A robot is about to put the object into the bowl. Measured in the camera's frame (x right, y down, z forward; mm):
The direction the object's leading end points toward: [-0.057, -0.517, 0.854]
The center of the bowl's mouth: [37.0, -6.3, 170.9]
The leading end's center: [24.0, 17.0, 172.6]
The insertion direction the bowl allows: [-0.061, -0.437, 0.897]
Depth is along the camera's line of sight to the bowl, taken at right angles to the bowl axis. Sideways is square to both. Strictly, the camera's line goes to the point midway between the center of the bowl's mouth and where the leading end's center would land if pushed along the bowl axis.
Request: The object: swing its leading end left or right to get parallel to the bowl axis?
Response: Left
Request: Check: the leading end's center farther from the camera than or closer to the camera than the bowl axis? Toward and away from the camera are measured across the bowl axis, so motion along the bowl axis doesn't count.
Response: Farther
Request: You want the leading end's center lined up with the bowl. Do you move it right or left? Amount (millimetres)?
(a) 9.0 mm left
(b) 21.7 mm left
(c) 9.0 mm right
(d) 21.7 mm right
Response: d
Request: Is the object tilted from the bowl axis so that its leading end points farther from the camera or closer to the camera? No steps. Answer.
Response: Closer
